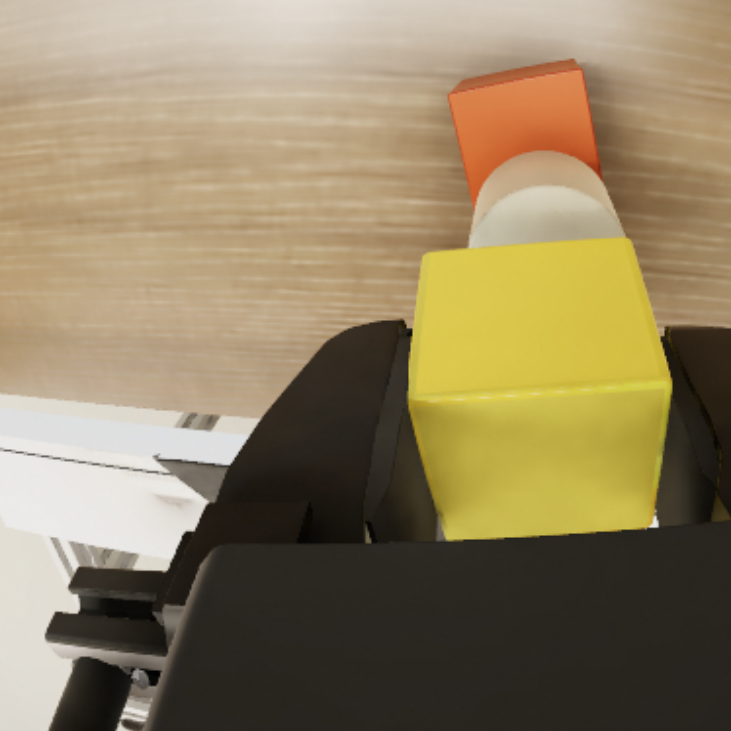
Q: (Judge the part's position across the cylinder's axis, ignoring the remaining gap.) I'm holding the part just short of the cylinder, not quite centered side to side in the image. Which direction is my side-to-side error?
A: Leftward.
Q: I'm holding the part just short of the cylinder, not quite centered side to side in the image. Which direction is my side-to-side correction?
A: Rightward.
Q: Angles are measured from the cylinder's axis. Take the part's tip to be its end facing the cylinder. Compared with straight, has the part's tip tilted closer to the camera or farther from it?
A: Closer to the camera.
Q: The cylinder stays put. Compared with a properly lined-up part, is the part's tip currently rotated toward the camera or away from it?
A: The tip is rotated 13.2° toward the camera.
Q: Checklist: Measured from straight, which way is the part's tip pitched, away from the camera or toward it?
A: The tip is pitched 13.2° toward the camera.
